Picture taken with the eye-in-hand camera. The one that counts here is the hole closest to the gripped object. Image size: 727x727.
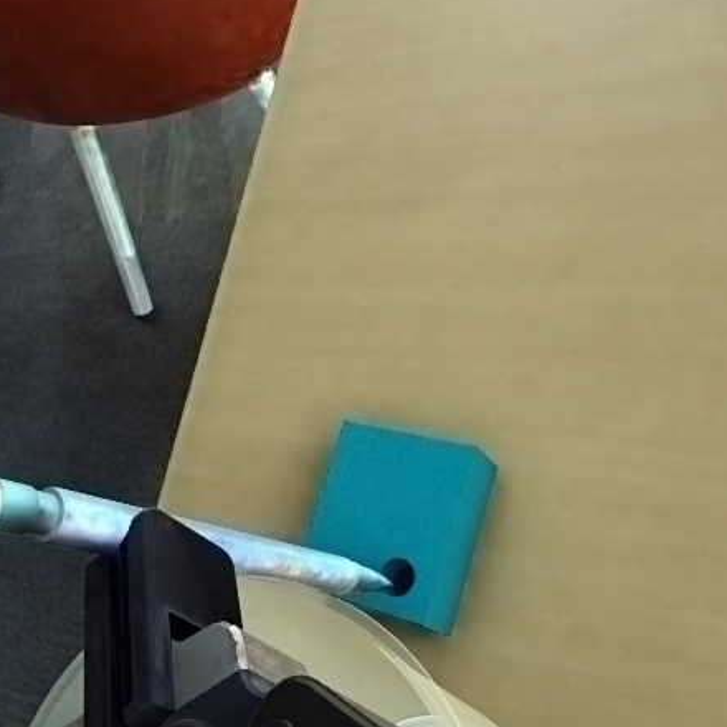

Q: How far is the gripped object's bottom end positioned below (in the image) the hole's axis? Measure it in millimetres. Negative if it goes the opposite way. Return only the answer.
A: 3
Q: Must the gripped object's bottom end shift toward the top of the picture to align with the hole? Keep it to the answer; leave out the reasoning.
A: yes
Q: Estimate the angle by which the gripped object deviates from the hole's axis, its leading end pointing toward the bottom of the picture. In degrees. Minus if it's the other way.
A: -5
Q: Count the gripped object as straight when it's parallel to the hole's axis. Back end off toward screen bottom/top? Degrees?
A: Toward screen bottom, 5°
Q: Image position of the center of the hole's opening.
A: (396,577)
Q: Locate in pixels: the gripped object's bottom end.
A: (392,586)
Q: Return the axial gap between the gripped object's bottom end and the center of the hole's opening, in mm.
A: 1
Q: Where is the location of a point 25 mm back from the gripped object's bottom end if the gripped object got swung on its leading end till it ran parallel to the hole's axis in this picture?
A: (354,568)
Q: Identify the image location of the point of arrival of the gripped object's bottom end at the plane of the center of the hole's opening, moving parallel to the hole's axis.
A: (394,587)
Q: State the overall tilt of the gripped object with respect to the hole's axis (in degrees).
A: 5
